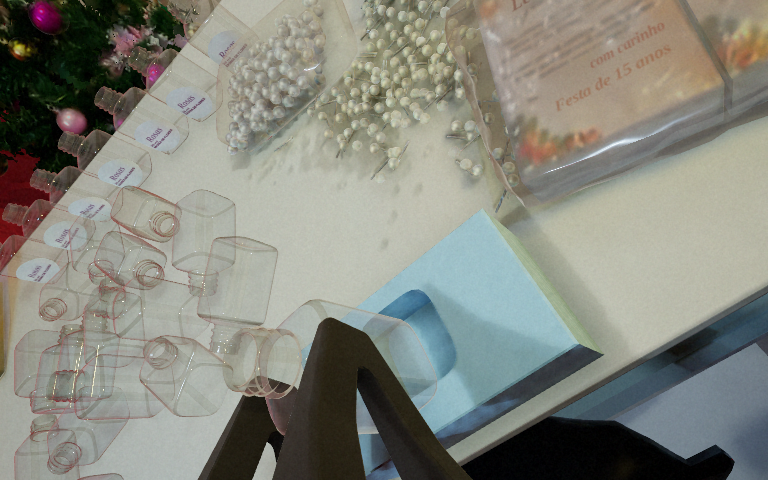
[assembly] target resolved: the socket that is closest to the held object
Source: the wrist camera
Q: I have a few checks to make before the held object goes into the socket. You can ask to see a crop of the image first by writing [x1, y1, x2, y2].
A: [90, 100, 470, 480]
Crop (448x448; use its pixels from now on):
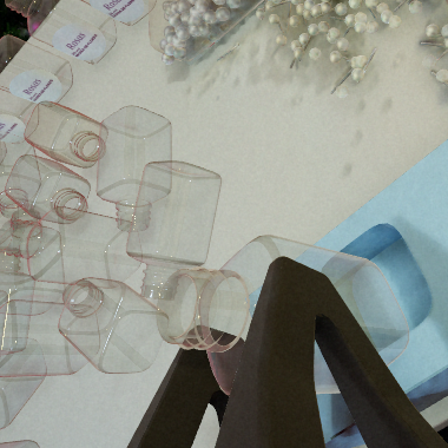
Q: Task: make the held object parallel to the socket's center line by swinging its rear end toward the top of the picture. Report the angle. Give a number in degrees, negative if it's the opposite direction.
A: 0
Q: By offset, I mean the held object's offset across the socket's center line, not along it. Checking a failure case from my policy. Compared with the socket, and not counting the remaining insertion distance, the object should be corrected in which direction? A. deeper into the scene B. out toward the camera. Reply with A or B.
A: B
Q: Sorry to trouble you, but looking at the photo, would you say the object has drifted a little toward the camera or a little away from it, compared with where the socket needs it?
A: away
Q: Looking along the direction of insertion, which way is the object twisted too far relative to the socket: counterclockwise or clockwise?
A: counterclockwise
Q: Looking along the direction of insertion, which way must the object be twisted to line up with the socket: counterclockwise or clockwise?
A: clockwise
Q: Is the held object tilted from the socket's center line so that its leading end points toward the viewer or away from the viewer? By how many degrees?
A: toward, 5 degrees
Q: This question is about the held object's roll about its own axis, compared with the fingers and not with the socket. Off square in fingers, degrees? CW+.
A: -3°
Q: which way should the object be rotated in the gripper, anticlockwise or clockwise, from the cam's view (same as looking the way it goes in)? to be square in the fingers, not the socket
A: clockwise
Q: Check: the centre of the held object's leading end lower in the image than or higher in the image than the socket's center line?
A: lower
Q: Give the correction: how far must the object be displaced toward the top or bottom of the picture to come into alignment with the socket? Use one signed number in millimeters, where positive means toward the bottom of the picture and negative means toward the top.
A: -10 mm
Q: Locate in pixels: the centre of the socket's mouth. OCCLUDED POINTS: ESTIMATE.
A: (371, 289)
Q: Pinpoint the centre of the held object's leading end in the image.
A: (361, 324)
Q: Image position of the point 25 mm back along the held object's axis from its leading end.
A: (298, 318)
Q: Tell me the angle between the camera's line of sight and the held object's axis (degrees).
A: 37 degrees
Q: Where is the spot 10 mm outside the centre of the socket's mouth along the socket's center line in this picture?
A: (351, 285)
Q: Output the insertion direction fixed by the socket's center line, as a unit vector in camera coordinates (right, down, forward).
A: [0.56, 0.28, 0.78]
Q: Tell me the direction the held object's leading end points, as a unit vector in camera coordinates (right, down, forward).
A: [0.63, 0.28, 0.73]
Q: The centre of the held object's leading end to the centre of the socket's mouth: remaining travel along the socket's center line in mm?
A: 1 mm
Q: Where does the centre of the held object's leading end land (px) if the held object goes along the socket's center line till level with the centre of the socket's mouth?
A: (363, 324)
